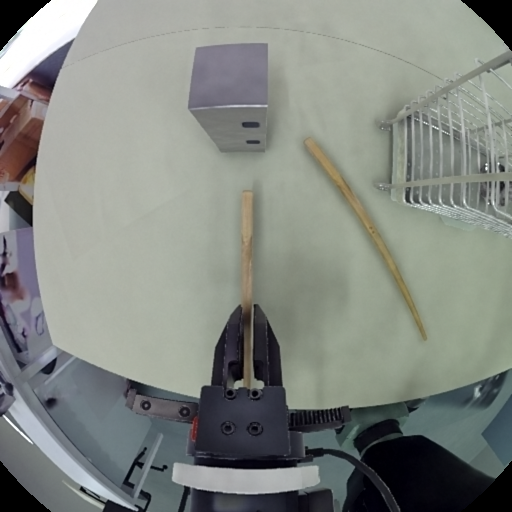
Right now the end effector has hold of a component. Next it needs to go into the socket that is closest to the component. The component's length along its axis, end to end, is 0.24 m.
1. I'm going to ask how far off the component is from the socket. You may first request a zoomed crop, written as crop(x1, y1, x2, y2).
crop(170, 120, 310, 260)
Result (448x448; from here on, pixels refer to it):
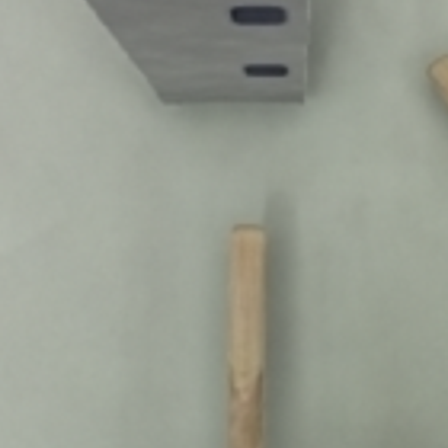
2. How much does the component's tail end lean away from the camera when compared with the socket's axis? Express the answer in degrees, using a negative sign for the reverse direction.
-1
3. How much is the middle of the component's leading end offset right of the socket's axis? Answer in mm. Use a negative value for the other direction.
-3
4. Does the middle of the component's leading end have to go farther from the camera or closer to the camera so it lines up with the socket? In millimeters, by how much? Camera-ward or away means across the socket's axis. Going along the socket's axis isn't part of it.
Hard to tell from this view: probably between 6 mm closer and 4 mm farther. A closer look or another angle would help.
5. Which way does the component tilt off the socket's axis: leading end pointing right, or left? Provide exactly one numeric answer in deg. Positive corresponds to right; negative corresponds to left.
0
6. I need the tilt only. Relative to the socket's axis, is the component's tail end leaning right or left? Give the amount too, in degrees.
0°
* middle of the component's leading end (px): (248, 226)
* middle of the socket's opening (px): (266, 70)
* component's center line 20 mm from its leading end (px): (247, 321)
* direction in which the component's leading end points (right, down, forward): [0.01, -0.98, -0.19]
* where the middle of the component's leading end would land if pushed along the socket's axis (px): (251, 72)
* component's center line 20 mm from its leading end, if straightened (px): (246, 321)
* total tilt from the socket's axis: 1°
